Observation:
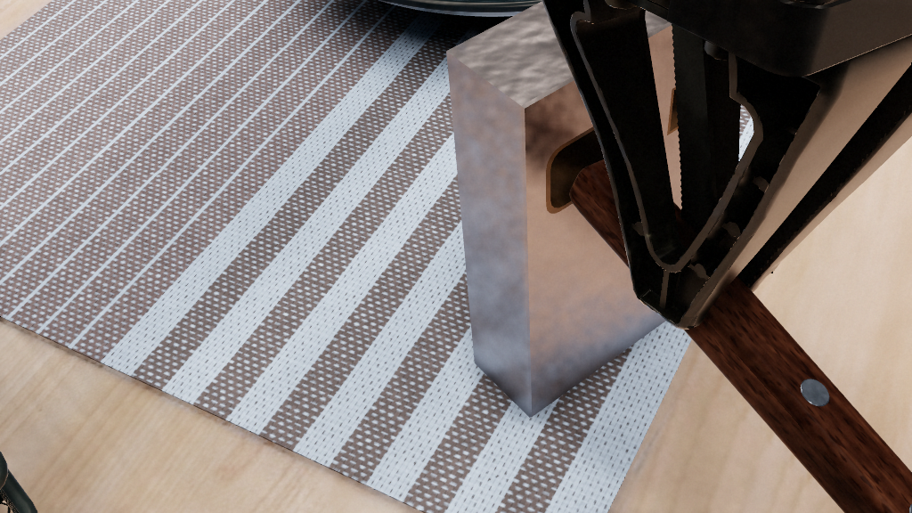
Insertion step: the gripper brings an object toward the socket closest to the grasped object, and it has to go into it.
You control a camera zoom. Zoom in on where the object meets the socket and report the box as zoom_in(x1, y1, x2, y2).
zoom_in(460, 60, 840, 440)
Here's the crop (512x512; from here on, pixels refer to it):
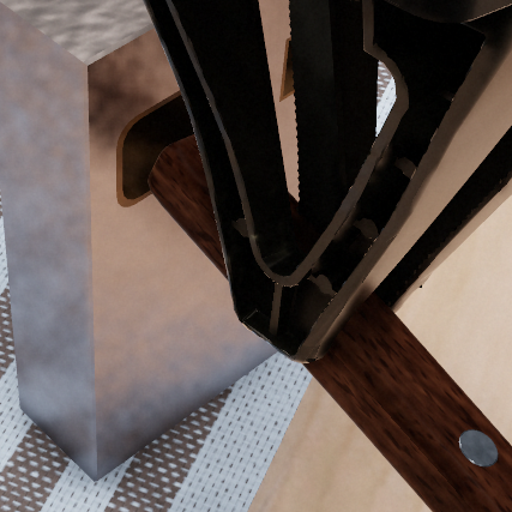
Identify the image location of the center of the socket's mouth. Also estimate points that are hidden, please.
(170, 140)
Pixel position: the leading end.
(182, 150)
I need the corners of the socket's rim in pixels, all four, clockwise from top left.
(122, 129), (218, 71), (213, 150), (122, 207)
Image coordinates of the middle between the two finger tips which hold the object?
(313, 317)
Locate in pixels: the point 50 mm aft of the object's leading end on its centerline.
(399, 395)
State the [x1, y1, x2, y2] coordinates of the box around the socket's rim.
[122, 71, 218, 207]
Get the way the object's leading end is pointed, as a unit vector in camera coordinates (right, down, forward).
[-0.57, -0.73, 0.38]
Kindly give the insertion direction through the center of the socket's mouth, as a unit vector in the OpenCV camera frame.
[-0.61, -0.55, 0.56]
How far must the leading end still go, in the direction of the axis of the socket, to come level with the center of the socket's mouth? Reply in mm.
4.9 mm
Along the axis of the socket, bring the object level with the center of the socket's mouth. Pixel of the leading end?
(161, 134)
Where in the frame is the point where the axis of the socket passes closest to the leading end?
(191, 156)
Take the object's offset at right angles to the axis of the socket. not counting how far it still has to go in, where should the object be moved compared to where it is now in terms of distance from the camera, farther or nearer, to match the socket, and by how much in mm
farther, 3.2 mm
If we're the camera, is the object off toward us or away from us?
toward us
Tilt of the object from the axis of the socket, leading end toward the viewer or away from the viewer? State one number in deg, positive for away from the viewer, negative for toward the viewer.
-10
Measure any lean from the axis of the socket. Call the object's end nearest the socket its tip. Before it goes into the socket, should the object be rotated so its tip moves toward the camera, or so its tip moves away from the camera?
It should be rotated so its tip moves away from the camera.
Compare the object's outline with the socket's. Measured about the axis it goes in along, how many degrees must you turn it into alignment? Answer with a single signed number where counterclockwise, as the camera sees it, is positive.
+12 degrees
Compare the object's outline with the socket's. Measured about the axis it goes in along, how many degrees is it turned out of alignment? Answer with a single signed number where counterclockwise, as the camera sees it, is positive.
-12 degrees
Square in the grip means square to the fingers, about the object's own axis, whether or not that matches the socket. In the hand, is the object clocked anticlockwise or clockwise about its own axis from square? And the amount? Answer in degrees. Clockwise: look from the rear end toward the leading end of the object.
0 deg
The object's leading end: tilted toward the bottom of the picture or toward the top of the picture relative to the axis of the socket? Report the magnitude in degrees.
Up, 11 deg
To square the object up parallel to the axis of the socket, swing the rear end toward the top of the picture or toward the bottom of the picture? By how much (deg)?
Up, 11 deg
